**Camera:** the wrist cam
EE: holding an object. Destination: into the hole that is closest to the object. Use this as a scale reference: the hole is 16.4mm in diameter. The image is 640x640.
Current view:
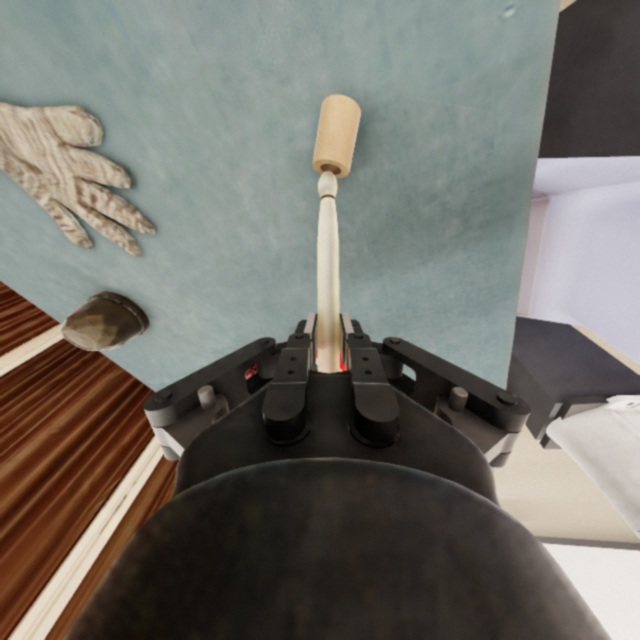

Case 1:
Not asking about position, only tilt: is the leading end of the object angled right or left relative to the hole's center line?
Left
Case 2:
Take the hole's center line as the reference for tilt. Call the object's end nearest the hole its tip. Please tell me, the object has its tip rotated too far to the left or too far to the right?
Too far to the left.
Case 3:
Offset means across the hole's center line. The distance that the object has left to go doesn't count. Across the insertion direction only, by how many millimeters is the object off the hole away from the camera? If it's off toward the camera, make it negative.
+3.1 mm
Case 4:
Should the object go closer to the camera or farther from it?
Closer
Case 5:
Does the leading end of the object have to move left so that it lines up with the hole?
No
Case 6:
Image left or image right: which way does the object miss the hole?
Image left
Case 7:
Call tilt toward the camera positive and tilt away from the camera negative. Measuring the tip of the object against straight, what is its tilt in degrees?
-19°
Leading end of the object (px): (327, 173)
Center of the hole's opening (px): (330, 169)
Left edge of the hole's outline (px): (320, 167)
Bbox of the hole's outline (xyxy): [320, 163, 341, 174]
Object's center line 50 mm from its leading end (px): (328, 234)
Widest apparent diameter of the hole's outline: 21 px
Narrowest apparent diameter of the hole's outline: 10 px
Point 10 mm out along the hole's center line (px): (328, 183)
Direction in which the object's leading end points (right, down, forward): [0.00, -1.00, 0.08]
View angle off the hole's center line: 68°
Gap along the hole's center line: 1.6 mm
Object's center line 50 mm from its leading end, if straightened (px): (315, 239)
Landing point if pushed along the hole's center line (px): (328, 170)
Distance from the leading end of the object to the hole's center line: 3.6 mm
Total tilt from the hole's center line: 21°
